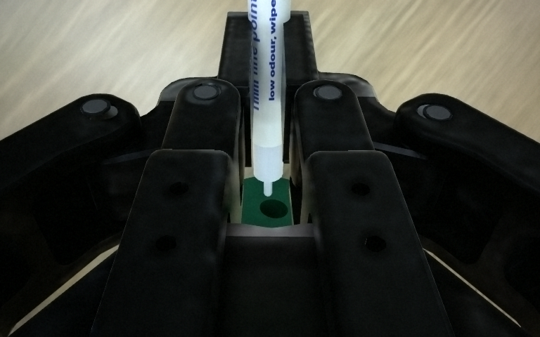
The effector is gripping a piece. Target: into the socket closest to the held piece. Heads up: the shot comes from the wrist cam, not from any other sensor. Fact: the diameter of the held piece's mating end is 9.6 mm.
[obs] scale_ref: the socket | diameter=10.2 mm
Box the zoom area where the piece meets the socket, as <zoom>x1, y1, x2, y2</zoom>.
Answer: <zoom>210, 100, 350, 240</zoom>
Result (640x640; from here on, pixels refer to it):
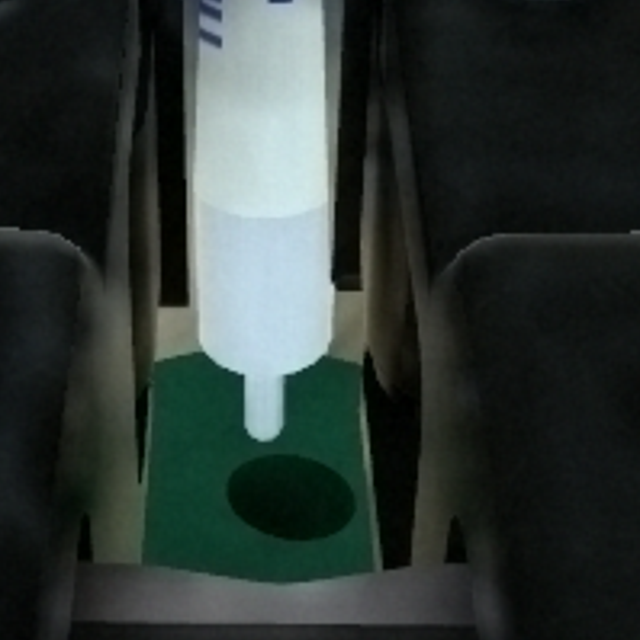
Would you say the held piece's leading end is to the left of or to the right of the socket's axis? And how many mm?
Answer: left, 2.9 mm
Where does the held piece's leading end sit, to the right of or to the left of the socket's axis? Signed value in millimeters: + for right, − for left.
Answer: -2.9
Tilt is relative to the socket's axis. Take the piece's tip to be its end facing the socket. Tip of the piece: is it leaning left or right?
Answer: Right.
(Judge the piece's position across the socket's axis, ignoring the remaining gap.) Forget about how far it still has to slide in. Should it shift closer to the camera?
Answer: No
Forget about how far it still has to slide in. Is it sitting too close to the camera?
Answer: Yes
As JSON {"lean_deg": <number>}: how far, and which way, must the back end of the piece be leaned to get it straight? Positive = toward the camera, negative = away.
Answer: {"lean_deg": -6}
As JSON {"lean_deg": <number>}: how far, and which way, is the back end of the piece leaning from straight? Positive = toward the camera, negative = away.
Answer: {"lean_deg": 6}
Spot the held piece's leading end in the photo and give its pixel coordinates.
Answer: (264, 436)
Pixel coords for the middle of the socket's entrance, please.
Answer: (291, 496)
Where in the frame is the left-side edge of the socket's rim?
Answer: (226, 484)
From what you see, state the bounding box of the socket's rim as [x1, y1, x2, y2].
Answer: [226, 454, 356, 541]
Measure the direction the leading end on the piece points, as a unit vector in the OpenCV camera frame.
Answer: [-0.01, 0.76, 0.65]
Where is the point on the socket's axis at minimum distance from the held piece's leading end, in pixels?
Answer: (304, 426)
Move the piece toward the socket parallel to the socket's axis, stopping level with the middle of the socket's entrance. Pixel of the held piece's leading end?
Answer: (252, 506)
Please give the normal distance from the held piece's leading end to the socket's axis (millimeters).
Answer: 3.5 mm
